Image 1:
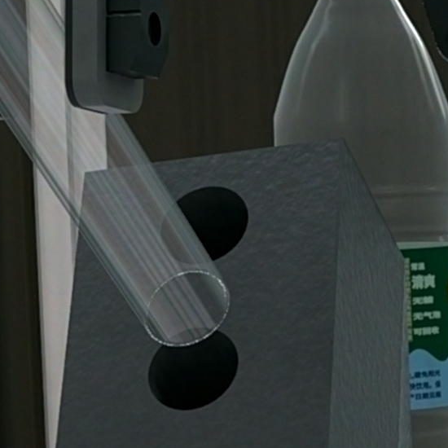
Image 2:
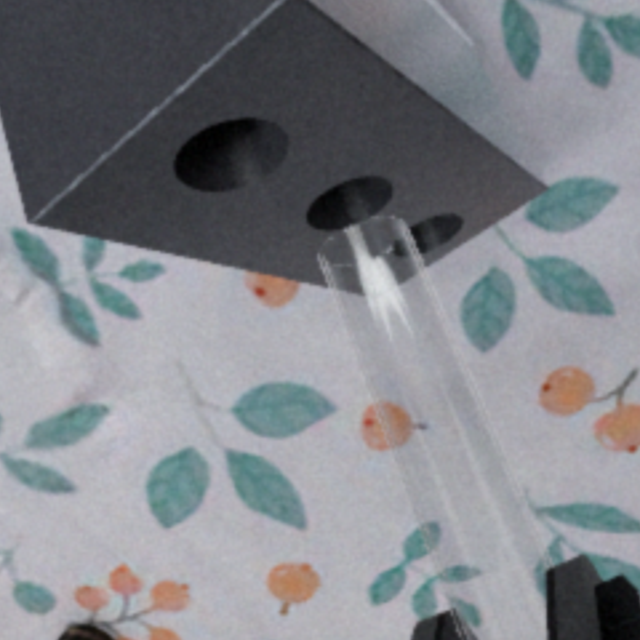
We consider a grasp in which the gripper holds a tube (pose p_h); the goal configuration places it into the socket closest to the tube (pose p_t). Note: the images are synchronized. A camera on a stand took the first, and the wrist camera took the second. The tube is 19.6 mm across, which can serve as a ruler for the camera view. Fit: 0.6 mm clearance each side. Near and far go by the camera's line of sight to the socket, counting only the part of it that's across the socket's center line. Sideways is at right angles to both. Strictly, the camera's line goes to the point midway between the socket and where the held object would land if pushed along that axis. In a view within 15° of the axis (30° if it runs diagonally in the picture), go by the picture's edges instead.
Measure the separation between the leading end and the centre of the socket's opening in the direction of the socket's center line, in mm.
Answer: 13.2 mm
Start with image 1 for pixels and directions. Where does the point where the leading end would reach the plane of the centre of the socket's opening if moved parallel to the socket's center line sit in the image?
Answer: (206, 338)
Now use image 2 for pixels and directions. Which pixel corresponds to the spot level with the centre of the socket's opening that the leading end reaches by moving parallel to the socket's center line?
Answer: (340, 190)
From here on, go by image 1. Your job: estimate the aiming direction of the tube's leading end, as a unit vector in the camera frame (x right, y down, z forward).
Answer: [0.29, 0.54, 0.79]
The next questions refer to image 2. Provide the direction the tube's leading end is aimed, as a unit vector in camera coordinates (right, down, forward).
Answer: [-0.37, -0.87, 0.33]
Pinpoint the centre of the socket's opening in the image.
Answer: (350, 204)
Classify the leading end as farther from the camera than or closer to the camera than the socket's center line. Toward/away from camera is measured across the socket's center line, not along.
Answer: closer
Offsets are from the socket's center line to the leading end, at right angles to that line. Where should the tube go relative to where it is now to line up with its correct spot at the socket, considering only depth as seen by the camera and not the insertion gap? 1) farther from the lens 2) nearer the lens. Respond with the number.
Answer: 1
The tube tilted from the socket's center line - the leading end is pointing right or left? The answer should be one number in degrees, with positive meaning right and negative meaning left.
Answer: 1
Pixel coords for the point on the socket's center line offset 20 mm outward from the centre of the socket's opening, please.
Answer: (383, 281)
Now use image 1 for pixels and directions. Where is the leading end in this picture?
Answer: (187, 307)
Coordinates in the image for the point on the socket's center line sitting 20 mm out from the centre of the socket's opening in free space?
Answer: (162, 321)
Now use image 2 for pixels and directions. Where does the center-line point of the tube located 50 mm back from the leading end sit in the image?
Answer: (455, 470)
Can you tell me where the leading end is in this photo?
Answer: (363, 242)
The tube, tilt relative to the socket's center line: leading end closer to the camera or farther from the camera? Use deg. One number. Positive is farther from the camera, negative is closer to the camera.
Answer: 0
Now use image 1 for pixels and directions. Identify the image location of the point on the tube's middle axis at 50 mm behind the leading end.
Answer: (102, 177)
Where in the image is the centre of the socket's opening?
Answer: (193, 368)
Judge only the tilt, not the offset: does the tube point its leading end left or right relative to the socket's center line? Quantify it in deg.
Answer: 0°
